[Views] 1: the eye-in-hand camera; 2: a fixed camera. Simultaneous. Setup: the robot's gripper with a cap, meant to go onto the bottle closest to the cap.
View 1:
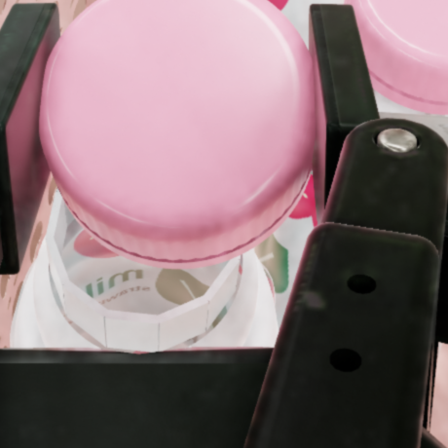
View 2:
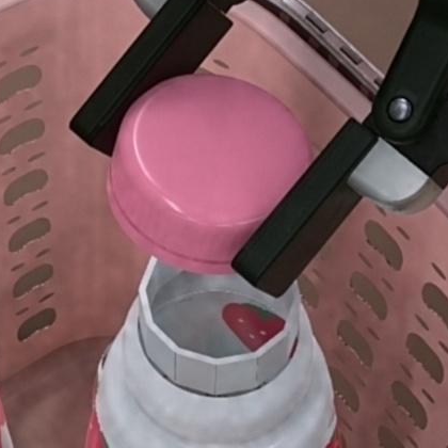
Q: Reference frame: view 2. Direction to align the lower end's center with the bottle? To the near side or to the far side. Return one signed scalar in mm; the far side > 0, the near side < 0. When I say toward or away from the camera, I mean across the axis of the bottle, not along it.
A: -4.4
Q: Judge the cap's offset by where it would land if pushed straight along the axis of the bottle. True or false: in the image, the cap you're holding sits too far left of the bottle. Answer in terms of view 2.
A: True
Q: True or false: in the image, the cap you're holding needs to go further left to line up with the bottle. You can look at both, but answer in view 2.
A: False
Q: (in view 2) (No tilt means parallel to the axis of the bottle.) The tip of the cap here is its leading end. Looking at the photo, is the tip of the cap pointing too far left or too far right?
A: It's pointing too far left.
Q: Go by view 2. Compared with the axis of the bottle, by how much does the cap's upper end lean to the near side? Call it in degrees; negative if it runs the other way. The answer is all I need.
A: -5
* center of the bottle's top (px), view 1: (146, 224)
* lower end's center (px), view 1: (183, 133)
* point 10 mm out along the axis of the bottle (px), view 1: (145, 197)
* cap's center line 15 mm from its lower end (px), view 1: (178, 94)
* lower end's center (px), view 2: (204, 193)
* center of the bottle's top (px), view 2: (219, 293)
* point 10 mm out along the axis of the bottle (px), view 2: (221, 269)
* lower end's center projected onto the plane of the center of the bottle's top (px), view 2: (201, 275)
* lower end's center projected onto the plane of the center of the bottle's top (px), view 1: (180, 228)
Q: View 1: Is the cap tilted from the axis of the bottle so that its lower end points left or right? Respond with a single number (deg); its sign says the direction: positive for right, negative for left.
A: +4
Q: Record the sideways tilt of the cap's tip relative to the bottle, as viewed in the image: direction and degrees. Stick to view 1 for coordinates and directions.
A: Right, 4°
